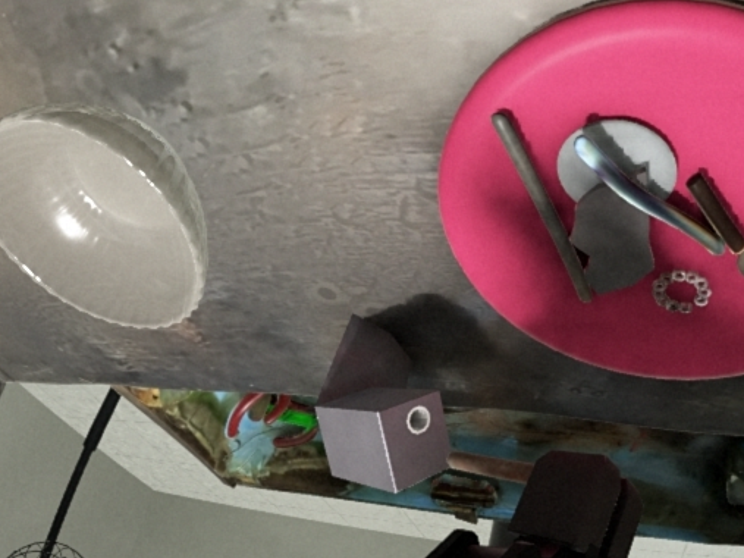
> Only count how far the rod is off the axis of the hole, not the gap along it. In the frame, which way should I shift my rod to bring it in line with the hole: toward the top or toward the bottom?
top

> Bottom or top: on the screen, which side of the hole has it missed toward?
bottom
